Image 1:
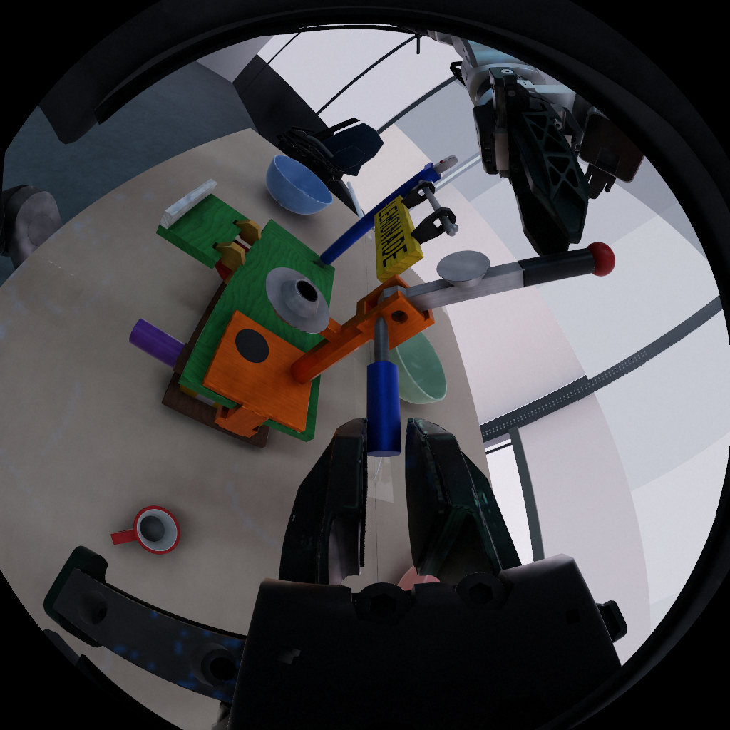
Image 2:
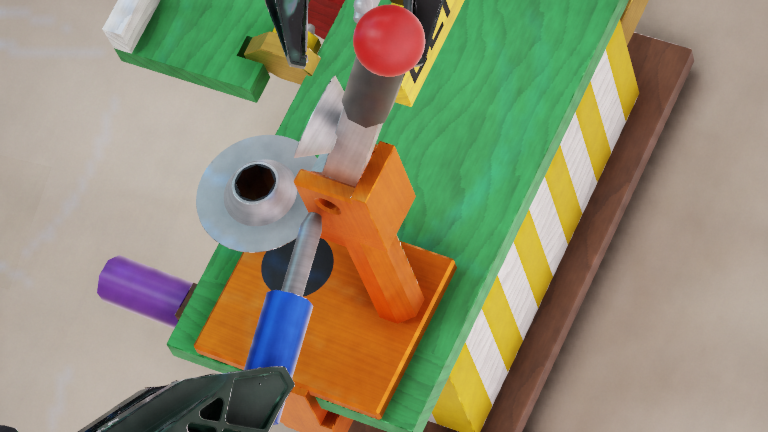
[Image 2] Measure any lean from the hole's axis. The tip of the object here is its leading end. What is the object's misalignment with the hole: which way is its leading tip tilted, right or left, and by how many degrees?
Left, 10 degrees
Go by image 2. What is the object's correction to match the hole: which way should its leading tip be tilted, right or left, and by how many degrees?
Right, 10 degrees
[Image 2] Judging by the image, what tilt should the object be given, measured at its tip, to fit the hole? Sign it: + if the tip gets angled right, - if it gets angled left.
10°
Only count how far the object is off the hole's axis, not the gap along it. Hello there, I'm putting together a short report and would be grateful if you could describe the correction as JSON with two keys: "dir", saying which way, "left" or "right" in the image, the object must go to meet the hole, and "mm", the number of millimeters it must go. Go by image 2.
{"dir": "right", "mm": 2}
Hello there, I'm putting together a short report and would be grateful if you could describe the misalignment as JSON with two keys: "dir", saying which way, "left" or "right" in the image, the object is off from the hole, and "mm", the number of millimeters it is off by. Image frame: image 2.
{"dir": "left", "mm": 2}
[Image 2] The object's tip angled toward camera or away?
toward
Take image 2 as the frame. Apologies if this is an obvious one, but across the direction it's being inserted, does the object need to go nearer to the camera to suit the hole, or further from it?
nearer
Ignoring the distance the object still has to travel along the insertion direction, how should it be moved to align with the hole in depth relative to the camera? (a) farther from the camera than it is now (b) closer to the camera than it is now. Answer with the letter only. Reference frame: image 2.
b
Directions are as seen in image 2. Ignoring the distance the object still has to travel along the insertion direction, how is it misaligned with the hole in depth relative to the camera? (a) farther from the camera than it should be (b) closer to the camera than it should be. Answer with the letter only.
a
